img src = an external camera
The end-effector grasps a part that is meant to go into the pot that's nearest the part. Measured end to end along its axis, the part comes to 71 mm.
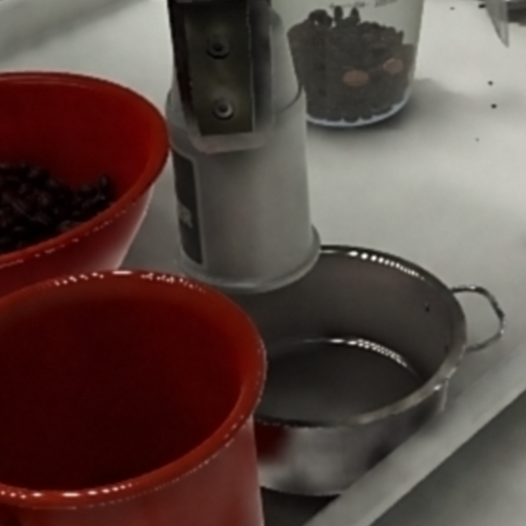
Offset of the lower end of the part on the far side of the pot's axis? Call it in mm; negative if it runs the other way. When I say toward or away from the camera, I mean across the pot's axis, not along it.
4

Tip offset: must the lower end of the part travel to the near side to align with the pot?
yes
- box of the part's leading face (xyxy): [174, 212, 320, 295]
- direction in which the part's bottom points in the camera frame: [0.07, 0.66, 0.75]
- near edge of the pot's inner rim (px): (325, 419)
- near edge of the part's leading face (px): (248, 295)
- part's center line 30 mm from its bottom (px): (240, 163)
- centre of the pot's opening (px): (317, 326)
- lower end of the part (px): (247, 251)

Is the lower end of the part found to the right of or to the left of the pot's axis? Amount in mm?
left, 21 mm

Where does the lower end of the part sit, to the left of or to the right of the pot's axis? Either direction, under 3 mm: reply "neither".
left
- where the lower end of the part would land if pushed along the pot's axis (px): (253, 323)
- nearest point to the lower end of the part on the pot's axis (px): (314, 253)

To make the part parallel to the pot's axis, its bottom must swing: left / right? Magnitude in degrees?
0°
